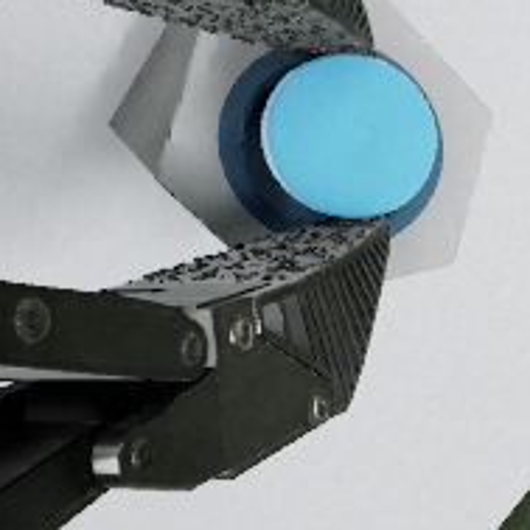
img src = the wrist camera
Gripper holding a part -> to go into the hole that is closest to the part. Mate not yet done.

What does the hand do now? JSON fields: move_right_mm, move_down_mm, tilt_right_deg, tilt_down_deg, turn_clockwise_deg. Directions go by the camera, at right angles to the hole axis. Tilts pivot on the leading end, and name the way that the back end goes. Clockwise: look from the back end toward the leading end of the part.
{"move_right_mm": -1.9, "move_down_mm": -0.1, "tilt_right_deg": -3, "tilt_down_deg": -9, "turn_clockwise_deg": 0}
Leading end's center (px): [346, 137]
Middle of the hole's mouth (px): [335, 144]
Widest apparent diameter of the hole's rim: 187 px
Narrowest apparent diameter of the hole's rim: 171 px
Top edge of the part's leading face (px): [348, 57]
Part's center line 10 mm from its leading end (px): [352, 137]
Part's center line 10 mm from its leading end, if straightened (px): [349, 129]
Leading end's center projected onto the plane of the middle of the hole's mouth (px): [344, 145]
